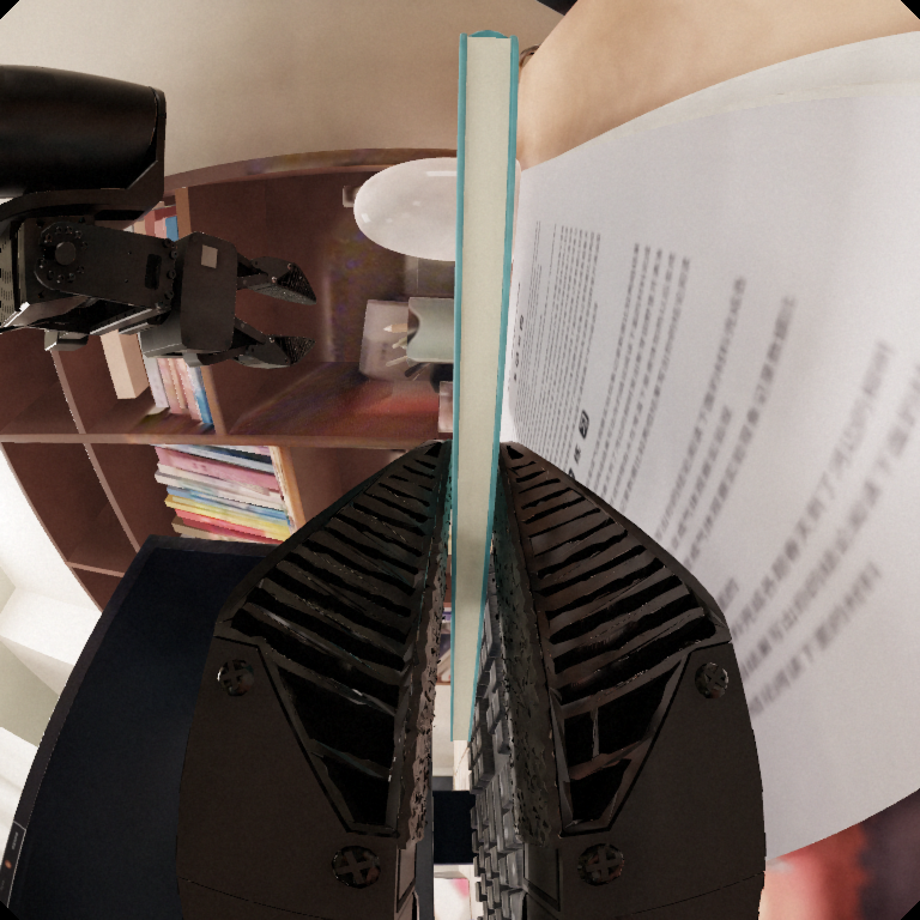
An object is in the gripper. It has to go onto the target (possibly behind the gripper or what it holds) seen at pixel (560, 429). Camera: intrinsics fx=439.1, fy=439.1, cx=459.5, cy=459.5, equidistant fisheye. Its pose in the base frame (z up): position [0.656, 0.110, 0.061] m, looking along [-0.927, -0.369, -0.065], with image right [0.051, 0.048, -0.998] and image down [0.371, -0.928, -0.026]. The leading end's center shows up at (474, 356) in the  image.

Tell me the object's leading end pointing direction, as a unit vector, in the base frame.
[0.06, 0.03, -1.00]
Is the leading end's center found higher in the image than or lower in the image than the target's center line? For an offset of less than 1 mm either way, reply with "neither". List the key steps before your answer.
Leading end at (474, 356), target at (560, 429)
Gap along the axis ≈ 34.1 mm
Pushed straight on, it lands at (561, 362)
Its miss has a component of 67.8 px toward the top of the picture
Scale that way ≈ 2.58 px/mm
Offset = 67.8 / 2.58 = 26.3 mm
So: Higher
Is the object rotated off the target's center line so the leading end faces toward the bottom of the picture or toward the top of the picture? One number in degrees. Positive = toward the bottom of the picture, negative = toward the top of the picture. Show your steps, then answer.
Leading end at (474, 356)
10 mm back along its center line: (447, 356)
If it were straight, that would be at (447, 355)
The difference has a component of 0.4 px toward the bottom of the picture
At about 2.63 px/mm, that's 0.4 / 2.63 = 0.2 mm
Its tail end leans asin(0.2 / 10) = 1° that way, so its leading end points toward the top of the picture
So: -1
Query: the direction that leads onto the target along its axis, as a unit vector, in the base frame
[0.00, 0.00, -1.00]
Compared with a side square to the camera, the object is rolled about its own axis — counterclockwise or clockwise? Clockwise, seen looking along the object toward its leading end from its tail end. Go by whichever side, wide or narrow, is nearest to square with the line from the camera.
Clockwise
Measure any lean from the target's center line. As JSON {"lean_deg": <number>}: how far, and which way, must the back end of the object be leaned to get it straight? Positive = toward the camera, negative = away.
{"lean_deg": 3}
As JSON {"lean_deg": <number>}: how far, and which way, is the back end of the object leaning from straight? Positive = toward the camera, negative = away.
{"lean_deg": -3}
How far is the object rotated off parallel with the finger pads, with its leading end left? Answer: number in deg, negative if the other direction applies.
-90
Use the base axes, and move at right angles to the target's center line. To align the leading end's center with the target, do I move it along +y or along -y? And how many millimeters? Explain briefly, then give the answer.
Move toward the bottom of the picture ≈ 26.3 mm, along [0.22, -0.98, 0.00]
Move to the far side ≈ -2.3 mm, along [-0.98, -0.22, 0.00]
y: 26.3 × -0.98 + -2.3 × -0.22 = -25.3 mm
So: 25.3 mm -y
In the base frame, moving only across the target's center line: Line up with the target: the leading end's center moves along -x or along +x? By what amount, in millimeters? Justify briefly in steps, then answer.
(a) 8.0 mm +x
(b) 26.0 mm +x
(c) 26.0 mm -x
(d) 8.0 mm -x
Move toward the bottom of the picture ≈ 26.3 mm, along [0.22, -0.98, 0.00]
Move to the far side ≈ -2.3 mm, along [-0.98, -0.22, 0.00]
x: 26.3 × 0.22 + -2.3 × -0.98 = 8.0 mm
So: a
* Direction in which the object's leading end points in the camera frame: [1.00, 0.02, 0.00]
